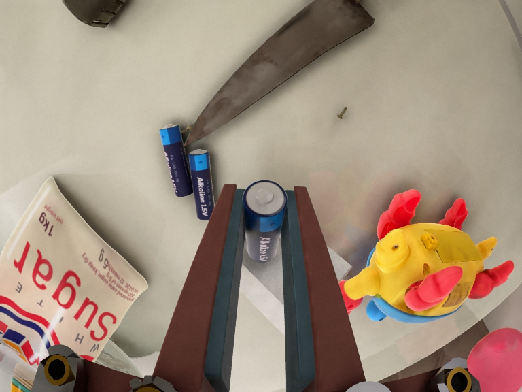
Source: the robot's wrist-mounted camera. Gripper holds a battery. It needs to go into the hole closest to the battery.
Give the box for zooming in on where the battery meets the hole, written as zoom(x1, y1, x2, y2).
zoom(180, 170, 350, 340)
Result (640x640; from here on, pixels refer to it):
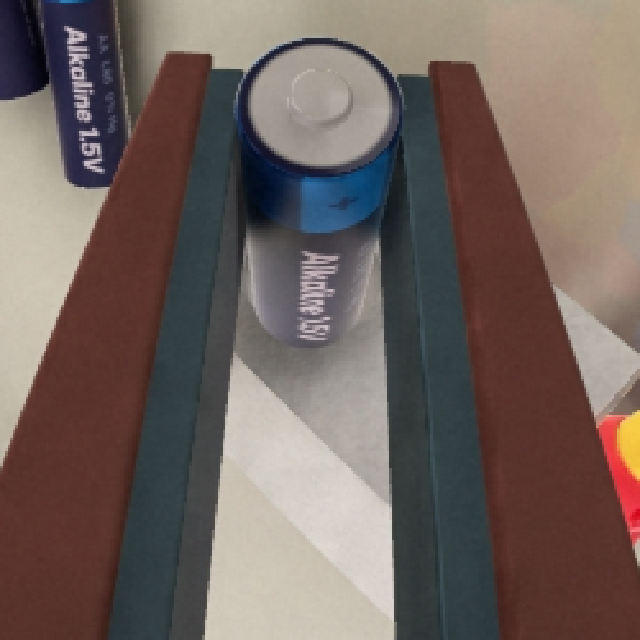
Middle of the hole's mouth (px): [312, 274]
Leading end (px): [308, 297]
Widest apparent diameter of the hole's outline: 138 px
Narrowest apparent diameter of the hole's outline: 119 px
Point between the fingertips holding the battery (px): [316, 167]
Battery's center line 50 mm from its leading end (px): [320, 95]
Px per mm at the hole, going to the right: 7.4
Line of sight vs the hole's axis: 29°
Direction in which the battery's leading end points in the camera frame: [-0.02, 0.52, 0.86]
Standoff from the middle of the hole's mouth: 3.2 mm
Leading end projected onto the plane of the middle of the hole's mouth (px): [307, 308]
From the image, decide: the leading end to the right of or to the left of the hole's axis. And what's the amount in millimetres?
Left, 0.5 mm
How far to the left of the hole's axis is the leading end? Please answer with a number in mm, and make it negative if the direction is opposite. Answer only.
0.5
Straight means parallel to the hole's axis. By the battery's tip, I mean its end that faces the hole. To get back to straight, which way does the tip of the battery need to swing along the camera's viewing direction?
Toward the camera
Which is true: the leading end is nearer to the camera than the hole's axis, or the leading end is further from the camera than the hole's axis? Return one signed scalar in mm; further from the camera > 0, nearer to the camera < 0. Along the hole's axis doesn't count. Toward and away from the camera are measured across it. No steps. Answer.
-5.3
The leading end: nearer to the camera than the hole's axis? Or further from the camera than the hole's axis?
Nearer
